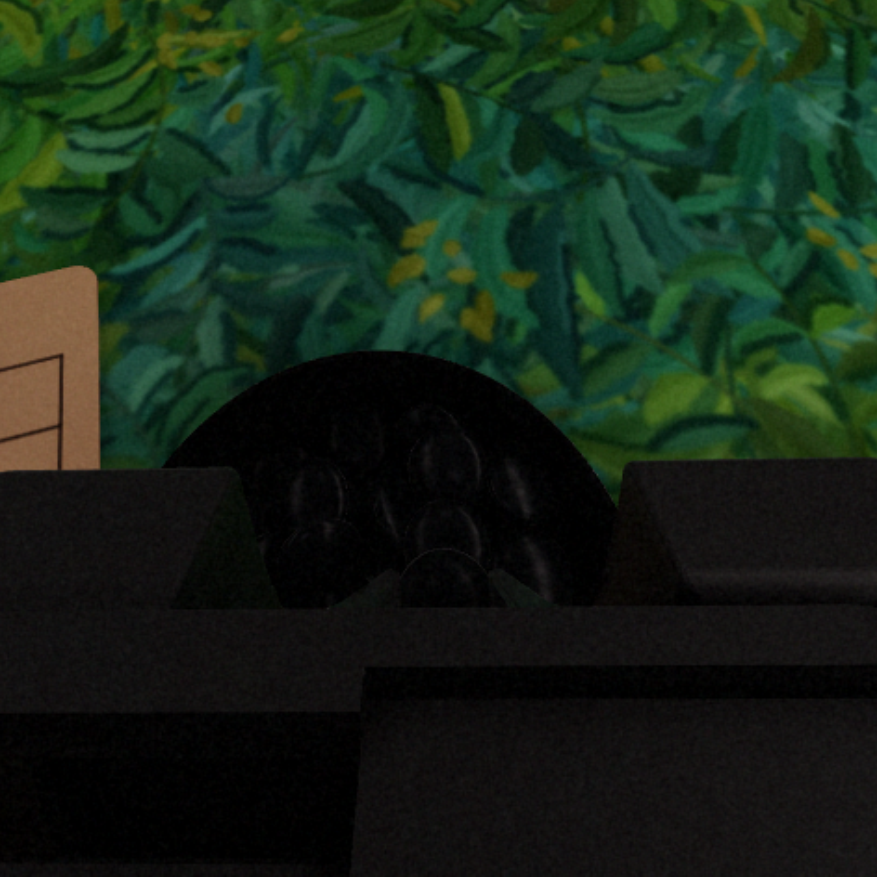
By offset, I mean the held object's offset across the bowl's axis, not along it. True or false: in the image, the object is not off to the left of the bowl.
True

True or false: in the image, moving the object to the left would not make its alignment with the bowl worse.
True

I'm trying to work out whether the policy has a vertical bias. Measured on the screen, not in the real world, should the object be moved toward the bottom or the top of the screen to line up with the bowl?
Bottom

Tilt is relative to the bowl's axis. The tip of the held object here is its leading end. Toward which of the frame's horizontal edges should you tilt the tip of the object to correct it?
Toward the top edge

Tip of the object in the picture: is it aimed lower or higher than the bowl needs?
lower
